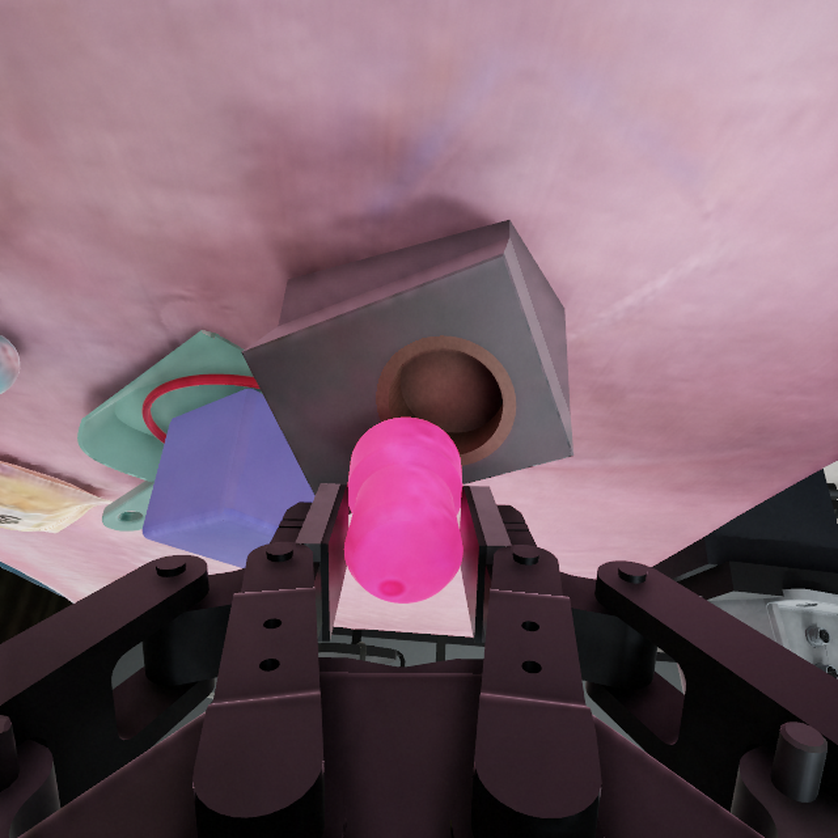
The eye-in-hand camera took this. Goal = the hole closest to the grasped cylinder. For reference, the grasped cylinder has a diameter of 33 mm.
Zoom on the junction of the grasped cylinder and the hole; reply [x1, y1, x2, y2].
[280, 280, 590, 590]
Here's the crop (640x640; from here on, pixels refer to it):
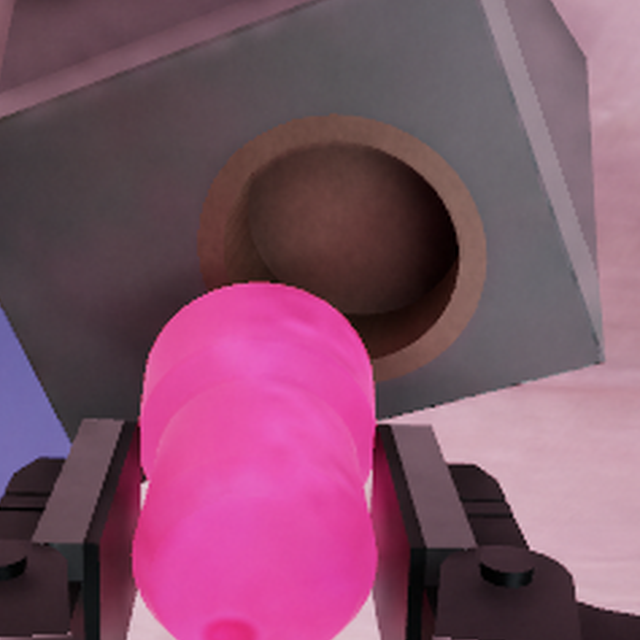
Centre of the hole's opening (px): (339, 255)
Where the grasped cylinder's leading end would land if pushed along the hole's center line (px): (276, 339)
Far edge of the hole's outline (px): (299, 352)
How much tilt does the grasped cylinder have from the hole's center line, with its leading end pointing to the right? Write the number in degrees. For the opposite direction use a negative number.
-10
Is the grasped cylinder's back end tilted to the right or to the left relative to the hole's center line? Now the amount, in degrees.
10° right
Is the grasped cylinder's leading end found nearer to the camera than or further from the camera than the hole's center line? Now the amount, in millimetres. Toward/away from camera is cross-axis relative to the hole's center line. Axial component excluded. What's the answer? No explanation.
17.3 mm further
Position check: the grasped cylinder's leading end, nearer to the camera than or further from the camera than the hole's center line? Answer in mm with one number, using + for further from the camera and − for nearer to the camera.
17.3
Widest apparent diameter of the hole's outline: 239 px
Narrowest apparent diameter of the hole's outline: 217 px
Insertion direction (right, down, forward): [0.18, -0.40, 0.90]
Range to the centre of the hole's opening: 19.1 cm
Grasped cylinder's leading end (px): (259, 379)
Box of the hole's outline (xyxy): [223, 141, 459, 362]
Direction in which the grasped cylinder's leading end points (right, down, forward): [-0.01, -0.42, 0.91]
